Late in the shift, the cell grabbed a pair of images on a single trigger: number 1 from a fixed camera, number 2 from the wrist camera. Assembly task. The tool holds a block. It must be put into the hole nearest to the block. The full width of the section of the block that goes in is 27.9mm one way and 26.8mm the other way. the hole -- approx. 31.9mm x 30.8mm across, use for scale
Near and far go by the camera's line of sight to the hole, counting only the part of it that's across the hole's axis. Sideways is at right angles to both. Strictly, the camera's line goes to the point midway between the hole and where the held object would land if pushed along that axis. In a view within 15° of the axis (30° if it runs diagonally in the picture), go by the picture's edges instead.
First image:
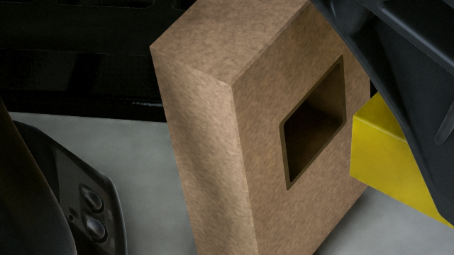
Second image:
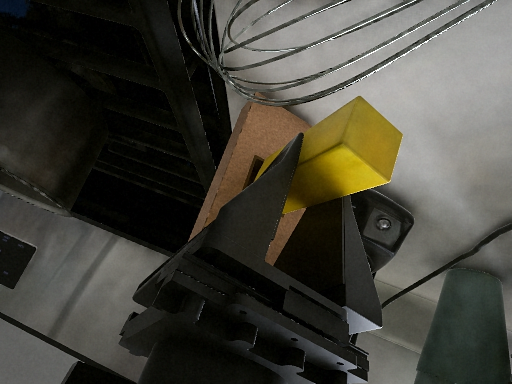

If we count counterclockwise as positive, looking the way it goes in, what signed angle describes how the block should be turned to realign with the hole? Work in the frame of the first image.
8°

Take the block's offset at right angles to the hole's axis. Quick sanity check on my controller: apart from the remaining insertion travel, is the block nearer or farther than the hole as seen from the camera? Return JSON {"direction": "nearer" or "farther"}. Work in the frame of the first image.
{"direction": "nearer"}

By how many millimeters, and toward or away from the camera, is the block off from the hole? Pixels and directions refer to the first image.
3.9 mm toward the camera.

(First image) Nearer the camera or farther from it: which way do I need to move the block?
Farther from it.

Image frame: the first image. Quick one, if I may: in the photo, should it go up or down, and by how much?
Down, 8.6 mm

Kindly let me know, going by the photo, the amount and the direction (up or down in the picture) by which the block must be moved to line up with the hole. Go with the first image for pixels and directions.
Down, 8.6 mm
